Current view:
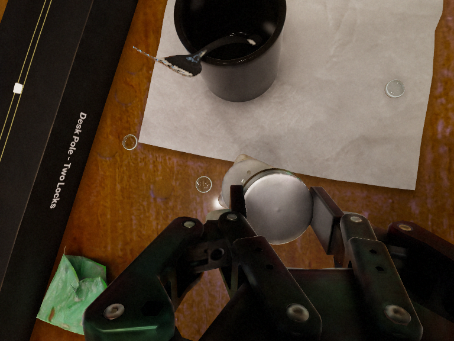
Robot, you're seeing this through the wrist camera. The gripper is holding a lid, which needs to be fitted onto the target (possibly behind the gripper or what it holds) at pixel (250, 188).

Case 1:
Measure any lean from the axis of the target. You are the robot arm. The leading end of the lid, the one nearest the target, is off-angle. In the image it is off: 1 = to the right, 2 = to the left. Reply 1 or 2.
2
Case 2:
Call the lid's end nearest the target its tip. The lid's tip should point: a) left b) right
b
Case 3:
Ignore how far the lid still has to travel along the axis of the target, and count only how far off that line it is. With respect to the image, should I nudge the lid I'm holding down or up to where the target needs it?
up
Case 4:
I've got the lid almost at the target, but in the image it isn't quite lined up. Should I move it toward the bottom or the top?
top
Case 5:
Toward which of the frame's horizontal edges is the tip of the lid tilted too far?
Toward the top edge
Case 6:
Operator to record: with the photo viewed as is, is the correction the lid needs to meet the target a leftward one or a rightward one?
Leftward
